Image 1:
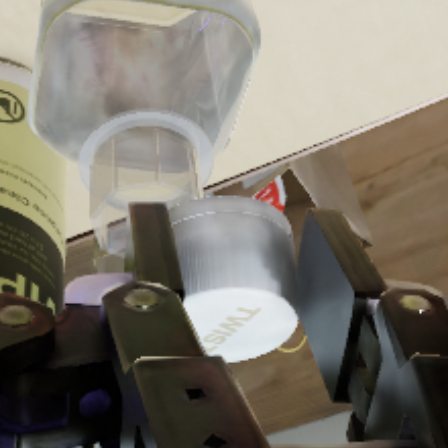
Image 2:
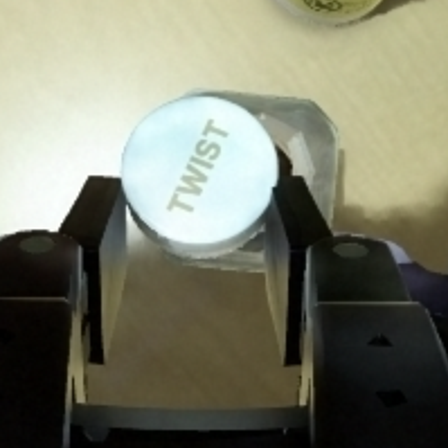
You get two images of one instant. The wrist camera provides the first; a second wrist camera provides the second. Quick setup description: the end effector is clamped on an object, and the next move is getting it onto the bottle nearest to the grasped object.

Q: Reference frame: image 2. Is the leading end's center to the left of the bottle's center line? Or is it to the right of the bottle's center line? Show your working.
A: Leading end at (200, 188), bottle at (258, 168)
Gap along the axis ≈ 10.2 mm
Pushed straight on, it lands at (200, 189)
Its miss has a component of 58.2 px to the left
Scale that way ≈ 4.26 px/mm
Offset = 58.2 / 4.26 = 13.7 mm
Answer: left

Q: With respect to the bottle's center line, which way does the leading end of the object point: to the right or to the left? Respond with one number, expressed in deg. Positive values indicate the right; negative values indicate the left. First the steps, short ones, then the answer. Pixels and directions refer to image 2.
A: Leading end at (200, 188)
20 mm back along its center line: (198, 170)
If it were straight, that would be at (199, 183)
The difference has a component of 1.6 px to the left
At about 5.33 px/mm, that's 1.6 / 5.33 = 0.3 mm
Its rear end leans asin(0.3 / 20) = 1° that way, so its leading end points to the right
Answer: 1

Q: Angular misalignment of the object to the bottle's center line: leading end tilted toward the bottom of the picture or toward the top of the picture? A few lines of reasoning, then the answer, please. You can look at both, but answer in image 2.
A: Leading end at (200, 188)
20 mm back along its center line: (198, 170)
If it were straight, that would be at (199, 183)
The difference has a component of 13.3 px toward the top of the picture
At about 5.23 px/mm, that's 13.3 / 5.23 = 2.5 mm
Its rear end leans asin(2.5 / 20) = 7° that way, so its leading end points toward the bottom of the picture
Answer: down

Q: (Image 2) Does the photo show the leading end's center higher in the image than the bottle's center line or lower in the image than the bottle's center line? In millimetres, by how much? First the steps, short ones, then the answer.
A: Leading end at (200, 188), bottle at (258, 168)
Gap along the axis ≈ 10.2 mm
Pushed straight on, it lands at (200, 189)
Its miss has a component of 21.2 px toward the bottom of the picture
Scale that way ≈ 4.19 px/mm
Offset = 21.2 / 4.19 = 5.1 mm
Answer: lower, 5.1 mm

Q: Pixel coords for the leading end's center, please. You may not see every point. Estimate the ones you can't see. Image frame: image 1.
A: (216, 242)

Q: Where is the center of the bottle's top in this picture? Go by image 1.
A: (149, 224)

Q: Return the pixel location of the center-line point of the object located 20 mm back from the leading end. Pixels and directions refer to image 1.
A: (225, 322)

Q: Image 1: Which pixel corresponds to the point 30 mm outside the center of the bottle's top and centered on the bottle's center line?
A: (154, 329)

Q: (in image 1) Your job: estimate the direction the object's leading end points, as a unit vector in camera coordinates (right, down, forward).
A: [0.00, -0.73, 0.68]

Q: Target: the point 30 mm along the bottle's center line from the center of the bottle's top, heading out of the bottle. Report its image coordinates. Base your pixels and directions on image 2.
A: (271, 156)

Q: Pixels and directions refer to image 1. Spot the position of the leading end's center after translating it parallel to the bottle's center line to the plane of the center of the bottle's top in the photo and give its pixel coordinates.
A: (212, 209)
